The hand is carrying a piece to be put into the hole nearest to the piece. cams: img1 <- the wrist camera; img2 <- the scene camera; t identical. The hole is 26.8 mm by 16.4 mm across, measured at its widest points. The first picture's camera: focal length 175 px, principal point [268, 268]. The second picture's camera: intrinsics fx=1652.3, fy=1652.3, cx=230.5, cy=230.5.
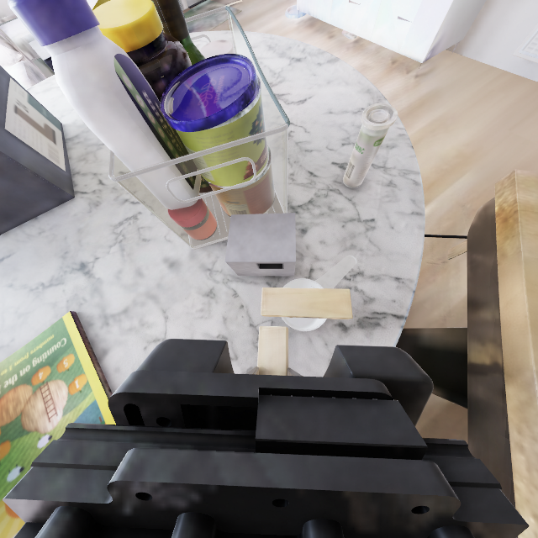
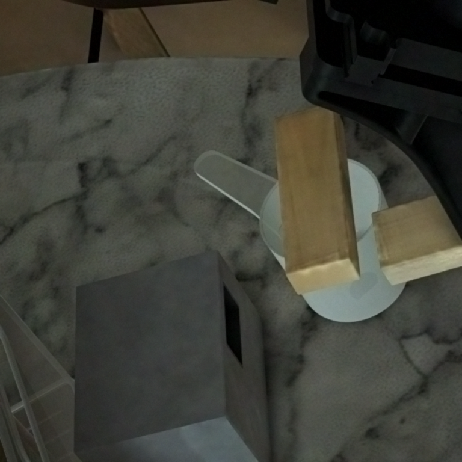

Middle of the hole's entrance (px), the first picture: [270, 266]
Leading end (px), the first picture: [274, 326]
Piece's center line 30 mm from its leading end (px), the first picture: [273, 364]
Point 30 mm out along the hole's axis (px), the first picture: [269, 293]
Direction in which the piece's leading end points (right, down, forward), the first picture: [0.03, -0.93, 0.35]
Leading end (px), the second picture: [380, 249]
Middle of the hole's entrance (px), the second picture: [232, 324]
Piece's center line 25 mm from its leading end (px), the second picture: [446, 230]
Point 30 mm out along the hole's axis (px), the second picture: [307, 305]
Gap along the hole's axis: 63.2 mm
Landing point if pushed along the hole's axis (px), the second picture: [219, 291]
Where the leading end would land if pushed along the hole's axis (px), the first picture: [275, 261]
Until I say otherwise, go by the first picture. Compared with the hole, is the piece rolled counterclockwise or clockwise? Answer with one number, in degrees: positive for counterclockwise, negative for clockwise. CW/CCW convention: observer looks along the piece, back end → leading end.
6.4
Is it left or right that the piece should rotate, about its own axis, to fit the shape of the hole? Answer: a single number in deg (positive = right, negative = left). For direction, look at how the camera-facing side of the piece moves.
6.4
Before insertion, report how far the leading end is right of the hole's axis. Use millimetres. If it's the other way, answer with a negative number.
5.7
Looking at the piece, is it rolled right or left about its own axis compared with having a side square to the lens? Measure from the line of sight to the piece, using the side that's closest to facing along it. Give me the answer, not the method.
Left
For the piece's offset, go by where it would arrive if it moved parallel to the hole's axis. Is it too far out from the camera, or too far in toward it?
Too far in toward the camera, 13.7 mm.
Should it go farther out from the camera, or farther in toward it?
Farther out from the camera, 13.7 mm.
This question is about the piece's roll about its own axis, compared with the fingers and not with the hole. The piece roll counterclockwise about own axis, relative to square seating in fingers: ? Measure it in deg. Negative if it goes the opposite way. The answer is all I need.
12.0
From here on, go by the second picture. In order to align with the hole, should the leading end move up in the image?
No
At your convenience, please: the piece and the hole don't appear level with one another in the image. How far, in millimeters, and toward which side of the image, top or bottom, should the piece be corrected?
Toward the bottom, 13.5 mm
